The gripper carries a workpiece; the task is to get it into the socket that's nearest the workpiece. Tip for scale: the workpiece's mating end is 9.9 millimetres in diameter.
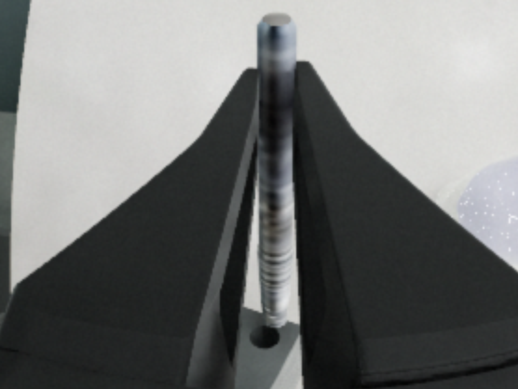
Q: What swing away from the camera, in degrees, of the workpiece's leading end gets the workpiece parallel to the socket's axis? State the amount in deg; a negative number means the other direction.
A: -2
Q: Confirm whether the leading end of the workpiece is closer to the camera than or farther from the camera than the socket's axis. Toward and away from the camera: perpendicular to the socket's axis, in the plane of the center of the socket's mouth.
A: farther
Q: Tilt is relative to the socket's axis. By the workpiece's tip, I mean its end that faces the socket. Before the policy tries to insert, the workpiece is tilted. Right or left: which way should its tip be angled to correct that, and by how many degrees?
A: Right, 2 degrees
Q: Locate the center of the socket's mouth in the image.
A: [264, 337]
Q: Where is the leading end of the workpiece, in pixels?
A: [274, 319]
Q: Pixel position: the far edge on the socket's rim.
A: [263, 325]
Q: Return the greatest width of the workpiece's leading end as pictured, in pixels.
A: 25 px
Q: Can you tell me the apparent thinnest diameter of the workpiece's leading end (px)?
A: 19 px
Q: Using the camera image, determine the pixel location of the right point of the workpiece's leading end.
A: [287, 319]
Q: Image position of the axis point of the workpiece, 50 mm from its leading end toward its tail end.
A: [275, 245]
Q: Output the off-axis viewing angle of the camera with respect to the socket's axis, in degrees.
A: 28°
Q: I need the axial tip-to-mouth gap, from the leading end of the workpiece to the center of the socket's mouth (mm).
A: 6.3 mm
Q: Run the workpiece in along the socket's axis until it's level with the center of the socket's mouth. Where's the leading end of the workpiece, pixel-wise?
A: [275, 327]
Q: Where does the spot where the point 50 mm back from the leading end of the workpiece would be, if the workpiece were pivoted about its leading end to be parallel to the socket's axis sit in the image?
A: [270, 239]
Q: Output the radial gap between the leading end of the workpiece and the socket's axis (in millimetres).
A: 5.6 mm
